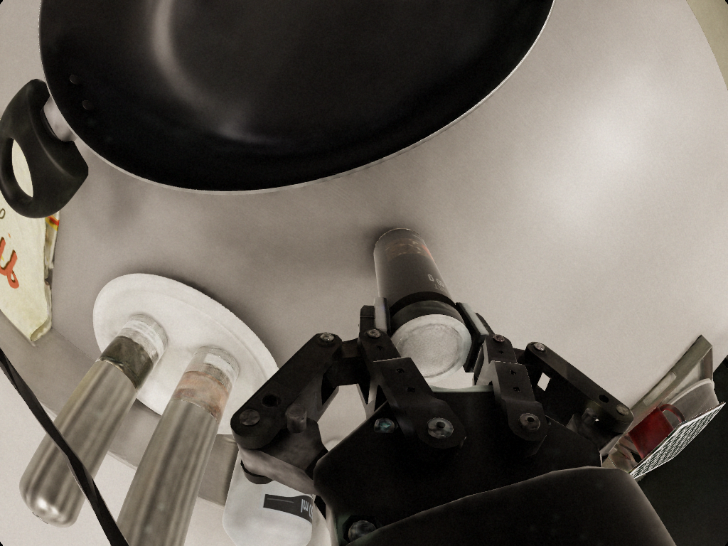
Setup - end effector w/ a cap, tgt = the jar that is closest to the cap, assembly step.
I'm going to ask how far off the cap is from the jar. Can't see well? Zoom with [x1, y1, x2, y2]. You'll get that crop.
[340, 240, 490, 390]
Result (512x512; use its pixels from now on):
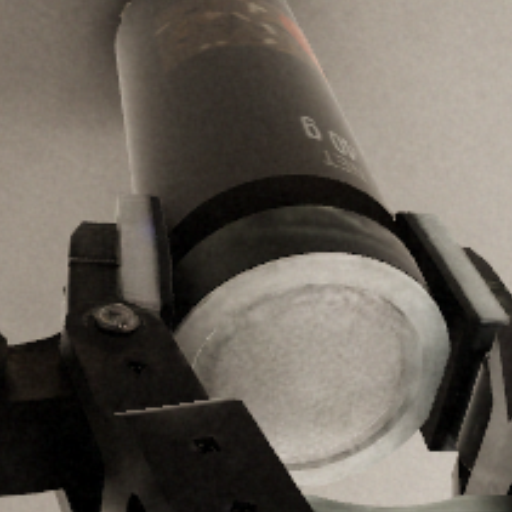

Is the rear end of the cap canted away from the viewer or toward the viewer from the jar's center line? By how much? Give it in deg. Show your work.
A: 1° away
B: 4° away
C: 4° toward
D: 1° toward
Leading end at (289, 327)
10 mm back along its center line: (302, 370)
If it were straight, that would be at (302, 374)
The difference has a component of 3.4 px toward the viewer
At about 5.23 px/mm, that's 3.4 / 5.23 = 0.7 mm
Its rear end leans asin(0.7 / 10) = 4° that way, so its leading end points away from the viewer
Final answer: C

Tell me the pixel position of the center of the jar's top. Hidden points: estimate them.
(279, 288)

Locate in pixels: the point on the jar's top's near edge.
(248, 180)

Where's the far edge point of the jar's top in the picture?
(305, 380)

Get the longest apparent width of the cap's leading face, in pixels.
280 px

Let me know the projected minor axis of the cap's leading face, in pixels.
220 px

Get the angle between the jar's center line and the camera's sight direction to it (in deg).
39°

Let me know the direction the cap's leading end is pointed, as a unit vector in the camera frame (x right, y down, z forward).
[-0.01, -0.41, 0.91]

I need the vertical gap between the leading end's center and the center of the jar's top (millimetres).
9.4 mm

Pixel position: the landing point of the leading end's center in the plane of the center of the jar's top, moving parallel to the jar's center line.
(278, 288)

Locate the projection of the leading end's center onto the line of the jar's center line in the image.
(290, 328)
